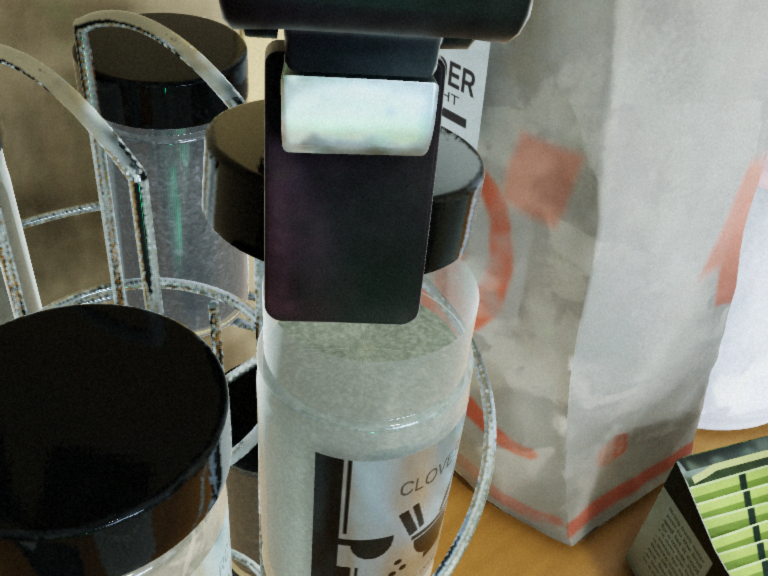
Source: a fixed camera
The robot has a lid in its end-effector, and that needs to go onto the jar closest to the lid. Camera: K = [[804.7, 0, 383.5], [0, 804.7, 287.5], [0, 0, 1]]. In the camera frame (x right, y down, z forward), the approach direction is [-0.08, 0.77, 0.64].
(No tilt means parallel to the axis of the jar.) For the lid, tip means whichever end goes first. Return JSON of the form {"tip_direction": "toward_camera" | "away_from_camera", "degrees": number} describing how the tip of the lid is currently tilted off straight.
{"tip_direction": "toward_camera", "degrees": 9}

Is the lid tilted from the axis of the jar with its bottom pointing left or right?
Left

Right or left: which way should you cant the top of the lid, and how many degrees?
Left, 3 degrees

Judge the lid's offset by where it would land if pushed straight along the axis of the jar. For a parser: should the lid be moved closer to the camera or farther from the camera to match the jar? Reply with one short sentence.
It should be moved farther from the camera.

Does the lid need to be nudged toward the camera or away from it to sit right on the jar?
Away from it

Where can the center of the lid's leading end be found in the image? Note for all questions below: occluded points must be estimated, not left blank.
(339, 213)

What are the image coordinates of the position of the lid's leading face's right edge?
(470, 231)

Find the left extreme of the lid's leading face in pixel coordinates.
(204, 194)

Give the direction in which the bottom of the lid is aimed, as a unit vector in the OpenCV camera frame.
[-0.15, 0.85, 0.50]

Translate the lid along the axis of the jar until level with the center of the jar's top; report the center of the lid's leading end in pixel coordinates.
(331, 342)
